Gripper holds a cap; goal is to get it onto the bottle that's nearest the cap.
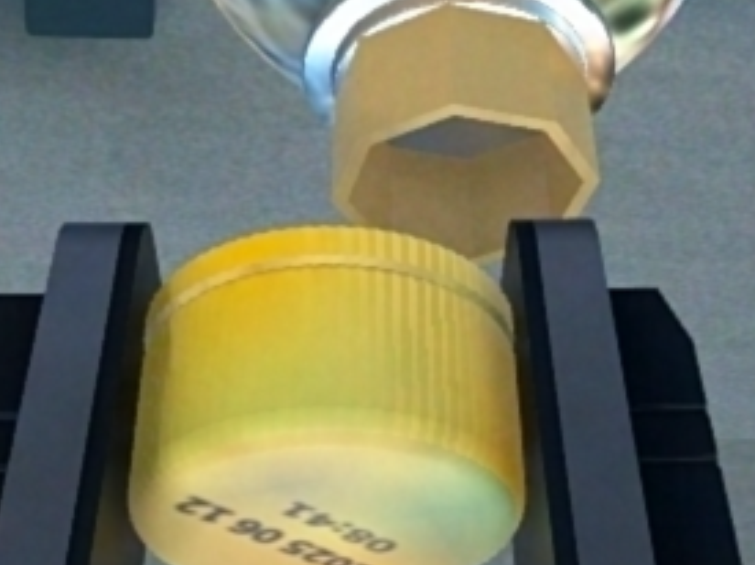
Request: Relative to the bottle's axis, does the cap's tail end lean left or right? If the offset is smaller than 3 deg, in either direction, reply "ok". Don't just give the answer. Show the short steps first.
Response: Leading end at [331, 332]
10 mm back along its center line: [329, 444]
If it were straight, that would be at [327, 444]
The difference has a component of 1.5 px right
At about 12.7 px/mm, that's 1.5 / 12.7 = 0.1 mm
Its tail end leans asin(0.1 / 10) = 1° that way, so its leading end points left
=> ok

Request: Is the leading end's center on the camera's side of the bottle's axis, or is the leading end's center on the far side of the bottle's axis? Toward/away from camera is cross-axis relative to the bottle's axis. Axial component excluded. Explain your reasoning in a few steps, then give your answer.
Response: Leading end at [331, 332], bottle at [465, 191]
Gap along the axis ≈ 17.0 mm
Pushed straight on, it lands at [336, 171]
Its miss has a component of 21.2 px towards the camera
Scale that way ≈ 6.52 px/mm
Offset = 21.2 / 6.52 = 3.3 mm
=> camera's side

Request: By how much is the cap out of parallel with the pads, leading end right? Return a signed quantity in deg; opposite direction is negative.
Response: 0
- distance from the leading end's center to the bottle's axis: 12.5 mm
